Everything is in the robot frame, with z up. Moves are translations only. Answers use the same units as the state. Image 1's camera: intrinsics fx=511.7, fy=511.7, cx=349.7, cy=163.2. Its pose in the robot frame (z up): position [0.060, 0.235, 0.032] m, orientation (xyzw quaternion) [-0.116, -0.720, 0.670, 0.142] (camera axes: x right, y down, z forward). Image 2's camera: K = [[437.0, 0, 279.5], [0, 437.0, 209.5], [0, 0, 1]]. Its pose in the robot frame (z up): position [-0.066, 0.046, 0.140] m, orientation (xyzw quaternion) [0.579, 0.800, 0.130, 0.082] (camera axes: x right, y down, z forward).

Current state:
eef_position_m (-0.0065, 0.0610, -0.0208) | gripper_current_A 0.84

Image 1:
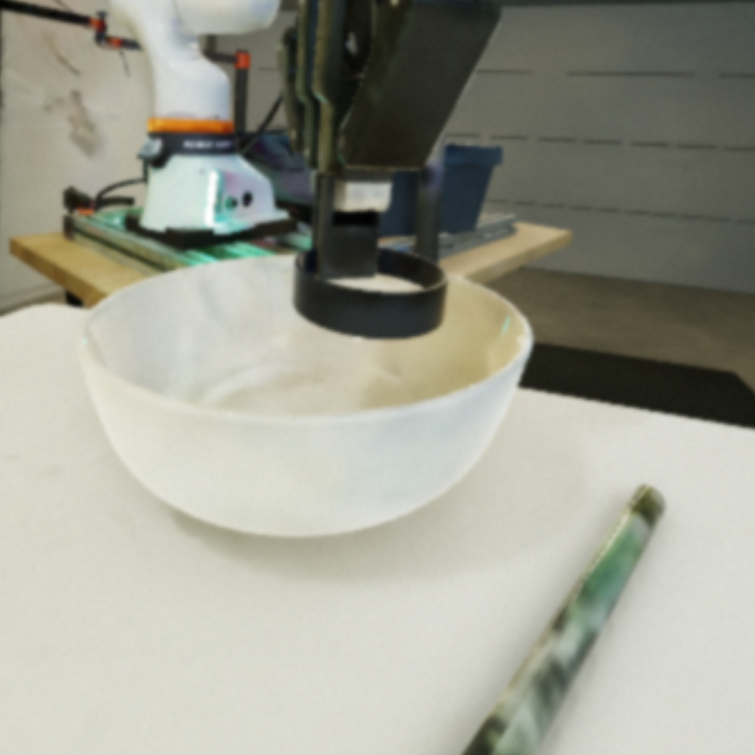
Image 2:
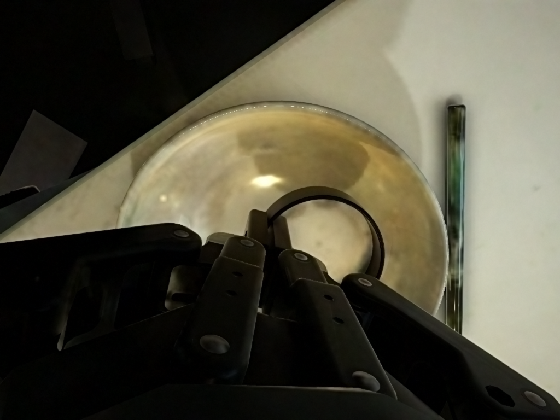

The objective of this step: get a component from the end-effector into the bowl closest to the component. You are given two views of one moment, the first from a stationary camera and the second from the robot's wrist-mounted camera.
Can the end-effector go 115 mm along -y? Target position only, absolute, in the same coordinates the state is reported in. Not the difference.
(-0.0065, -0.0540, -0.0208)
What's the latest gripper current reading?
0.84 A
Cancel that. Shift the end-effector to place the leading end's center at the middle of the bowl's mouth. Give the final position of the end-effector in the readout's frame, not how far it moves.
(0.0104, 0.0512, -0.0228)
